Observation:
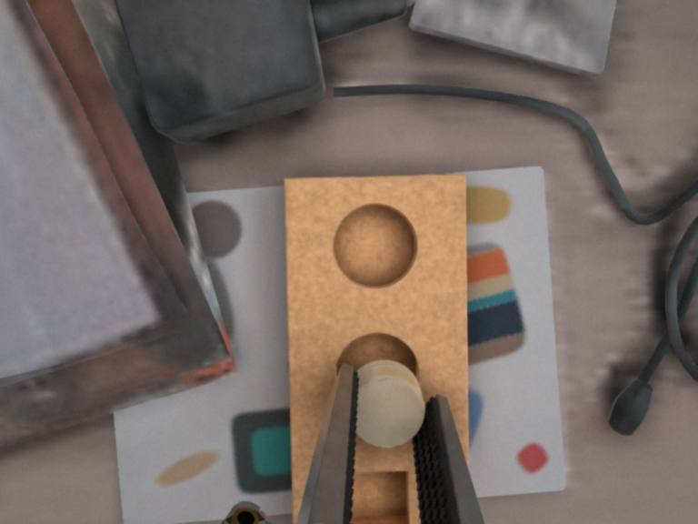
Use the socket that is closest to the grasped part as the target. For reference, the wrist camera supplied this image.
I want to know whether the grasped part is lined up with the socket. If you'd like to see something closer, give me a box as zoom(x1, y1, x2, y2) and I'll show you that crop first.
zoom(250, 280, 480, 510)
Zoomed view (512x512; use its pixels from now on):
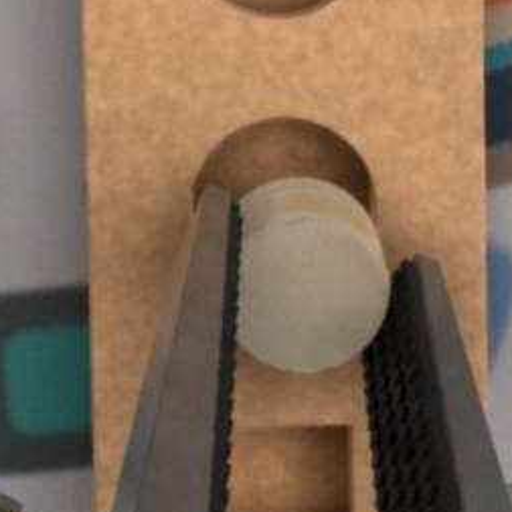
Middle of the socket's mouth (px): (283, 210)
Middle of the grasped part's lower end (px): (296, 254)
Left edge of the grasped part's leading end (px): (215, 267)
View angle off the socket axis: 15°
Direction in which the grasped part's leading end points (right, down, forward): [-0.03, -0.17, 0.99]
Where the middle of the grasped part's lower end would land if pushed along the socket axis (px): (295, 248)
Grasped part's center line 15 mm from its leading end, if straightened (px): (301, 280)

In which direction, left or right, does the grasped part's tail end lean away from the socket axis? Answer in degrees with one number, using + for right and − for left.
1

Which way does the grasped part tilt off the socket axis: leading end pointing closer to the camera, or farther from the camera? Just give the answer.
Closer

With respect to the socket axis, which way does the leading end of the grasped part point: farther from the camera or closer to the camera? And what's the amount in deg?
Closer, 8°

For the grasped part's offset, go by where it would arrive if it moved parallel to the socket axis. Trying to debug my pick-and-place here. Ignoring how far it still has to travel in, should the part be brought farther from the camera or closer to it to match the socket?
Closer
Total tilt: 8°
